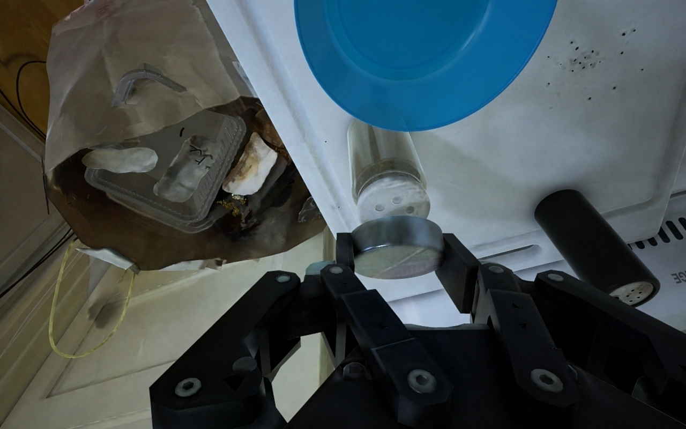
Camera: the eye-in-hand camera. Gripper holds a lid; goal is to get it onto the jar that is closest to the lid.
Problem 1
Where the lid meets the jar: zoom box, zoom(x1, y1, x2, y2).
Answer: zoom(300, 130, 460, 290)
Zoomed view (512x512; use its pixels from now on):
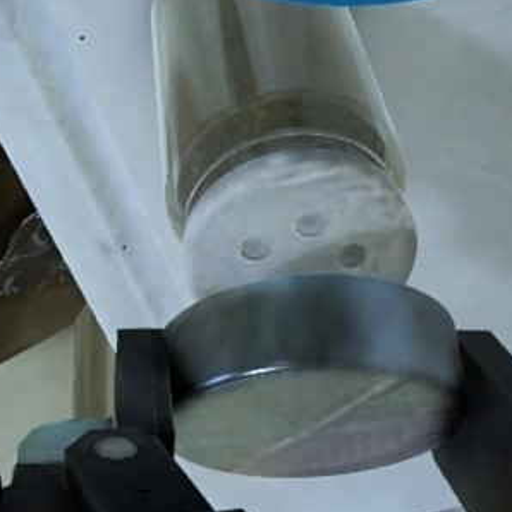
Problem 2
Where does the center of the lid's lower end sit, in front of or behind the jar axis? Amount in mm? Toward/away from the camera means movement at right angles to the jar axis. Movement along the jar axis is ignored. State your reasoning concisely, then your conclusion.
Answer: Leading end at (302, 343), jar at (300, 264)
Gap along the axis ≈ 18.0 mm
Pushed straight on, it lands at (287, 266)
Its miss has a component of 0.0 px away from the viewer
Scale that way ≈ 4.6 px/mm
Offset = 0.0 / 4.6 = 0.0 mm
Final answer: 0.0 mm
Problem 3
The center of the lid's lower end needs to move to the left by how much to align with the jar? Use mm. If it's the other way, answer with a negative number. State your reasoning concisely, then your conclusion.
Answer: Leading end at (302, 343), jar at (300, 264)
Gap along the axis ≈ 18.0 mm
Pushed straight on, it lands at (287, 266)
Its miss has a component of 13.6 px to the left
Scale that way ≈ 6.17 px/mm
Offset = 13.6 / 6.17 = 2.2 mm
Final answer: -2.2
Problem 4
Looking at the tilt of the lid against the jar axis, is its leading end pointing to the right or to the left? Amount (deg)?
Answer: Right, 6°
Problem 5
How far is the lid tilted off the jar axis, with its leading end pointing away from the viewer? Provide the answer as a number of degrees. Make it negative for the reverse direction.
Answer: -20
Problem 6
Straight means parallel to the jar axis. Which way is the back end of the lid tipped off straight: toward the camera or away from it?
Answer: The back end is tipped away from the camera.
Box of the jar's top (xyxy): [184, 168, 419, 348]
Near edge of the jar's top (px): (281, 170)
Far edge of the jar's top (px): (317, 345)
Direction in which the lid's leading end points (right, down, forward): [-0.01, -0.87, 0.49]
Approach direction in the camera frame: [-0.03, -0.64, 0.76]
